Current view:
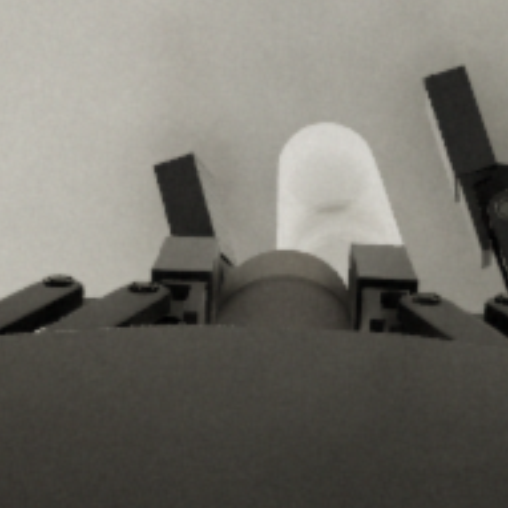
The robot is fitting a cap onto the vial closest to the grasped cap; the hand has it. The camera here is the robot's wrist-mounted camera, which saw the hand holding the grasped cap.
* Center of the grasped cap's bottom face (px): (283, 311)
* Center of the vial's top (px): (344, 286)
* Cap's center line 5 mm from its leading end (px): (283, 325)
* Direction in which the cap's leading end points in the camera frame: [0.00, -0.36, 0.93]
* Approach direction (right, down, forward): [0.00, -0.30, 0.95]
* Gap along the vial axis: 2.6 mm
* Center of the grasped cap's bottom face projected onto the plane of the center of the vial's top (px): (283, 306)
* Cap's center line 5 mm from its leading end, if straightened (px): (283, 323)
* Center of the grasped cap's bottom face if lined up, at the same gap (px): (345, 291)

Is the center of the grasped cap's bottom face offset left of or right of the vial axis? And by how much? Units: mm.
Left, 9.3 mm

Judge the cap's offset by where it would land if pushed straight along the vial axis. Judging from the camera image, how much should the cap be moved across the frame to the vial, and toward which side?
9.3 mm toward the right

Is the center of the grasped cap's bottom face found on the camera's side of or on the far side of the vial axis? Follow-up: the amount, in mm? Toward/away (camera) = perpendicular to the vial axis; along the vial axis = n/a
Far side, 2.5 mm

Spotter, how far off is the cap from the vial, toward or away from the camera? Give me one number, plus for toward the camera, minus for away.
-2.5 mm
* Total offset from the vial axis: 9.6 mm
